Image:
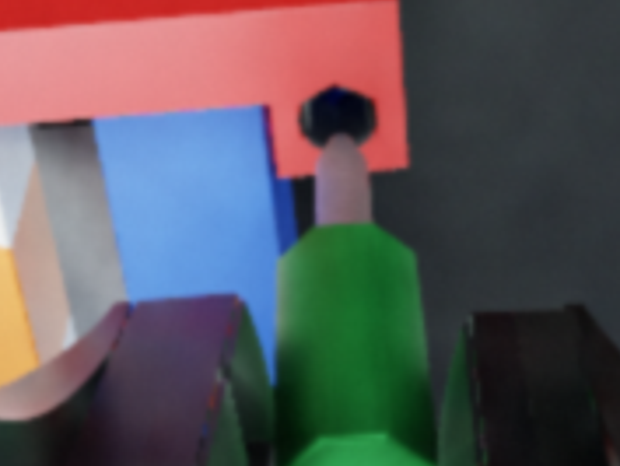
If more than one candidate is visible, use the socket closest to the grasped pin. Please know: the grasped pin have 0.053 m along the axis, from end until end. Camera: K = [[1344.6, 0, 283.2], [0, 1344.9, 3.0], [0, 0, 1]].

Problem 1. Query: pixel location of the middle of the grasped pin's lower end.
(340, 142)

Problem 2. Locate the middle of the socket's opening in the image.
(337, 121)

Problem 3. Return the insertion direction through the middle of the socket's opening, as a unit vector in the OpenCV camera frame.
[0.00, -0.51, 0.86]

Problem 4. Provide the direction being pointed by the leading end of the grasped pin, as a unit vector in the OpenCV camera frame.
[0.01, -0.47, 0.88]

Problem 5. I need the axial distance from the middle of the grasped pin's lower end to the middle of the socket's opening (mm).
2.0 mm

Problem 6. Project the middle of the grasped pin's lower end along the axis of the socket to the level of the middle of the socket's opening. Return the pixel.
(339, 132)

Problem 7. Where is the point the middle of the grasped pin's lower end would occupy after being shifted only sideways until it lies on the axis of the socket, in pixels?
(338, 131)

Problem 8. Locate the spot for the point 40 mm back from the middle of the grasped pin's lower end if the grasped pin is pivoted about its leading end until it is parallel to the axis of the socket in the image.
(355, 401)

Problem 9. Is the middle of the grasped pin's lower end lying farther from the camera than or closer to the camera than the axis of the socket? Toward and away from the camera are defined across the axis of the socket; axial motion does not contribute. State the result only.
farther

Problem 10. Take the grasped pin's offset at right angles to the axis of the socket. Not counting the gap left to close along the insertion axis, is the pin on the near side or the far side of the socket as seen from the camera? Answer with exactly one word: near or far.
far

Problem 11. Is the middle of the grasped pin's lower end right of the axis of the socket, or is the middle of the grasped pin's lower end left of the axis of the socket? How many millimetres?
right, 0.2 mm

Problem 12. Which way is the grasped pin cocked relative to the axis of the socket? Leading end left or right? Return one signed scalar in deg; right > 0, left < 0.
0

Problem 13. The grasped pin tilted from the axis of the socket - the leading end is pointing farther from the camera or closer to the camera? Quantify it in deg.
farther, 3°
